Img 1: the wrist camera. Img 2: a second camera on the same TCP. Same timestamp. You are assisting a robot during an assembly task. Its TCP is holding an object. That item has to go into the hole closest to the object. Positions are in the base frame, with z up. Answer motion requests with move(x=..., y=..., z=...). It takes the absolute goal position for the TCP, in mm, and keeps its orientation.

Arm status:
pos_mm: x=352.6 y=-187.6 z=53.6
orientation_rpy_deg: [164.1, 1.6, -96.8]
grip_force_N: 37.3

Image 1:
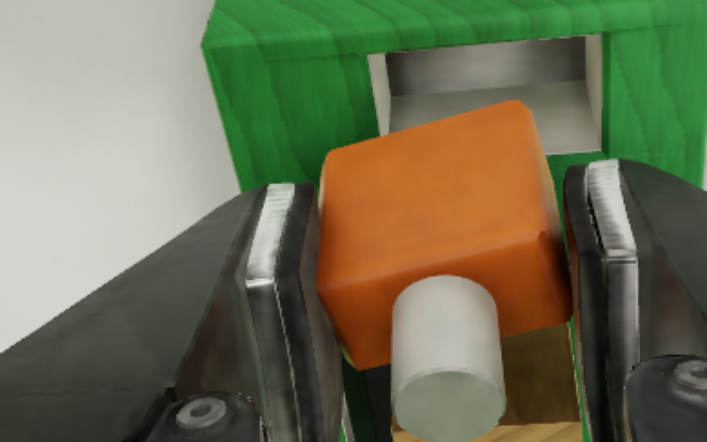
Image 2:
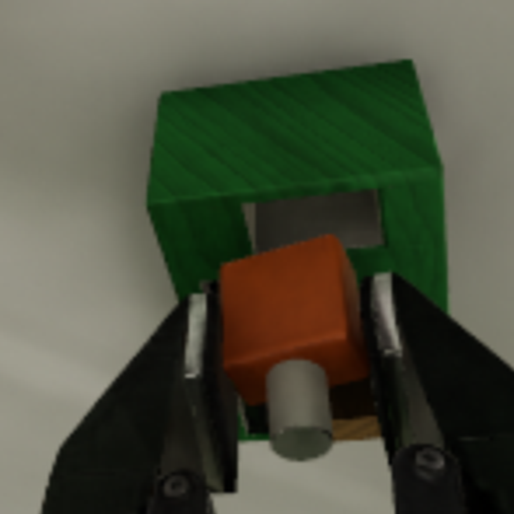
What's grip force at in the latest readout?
37.3 N
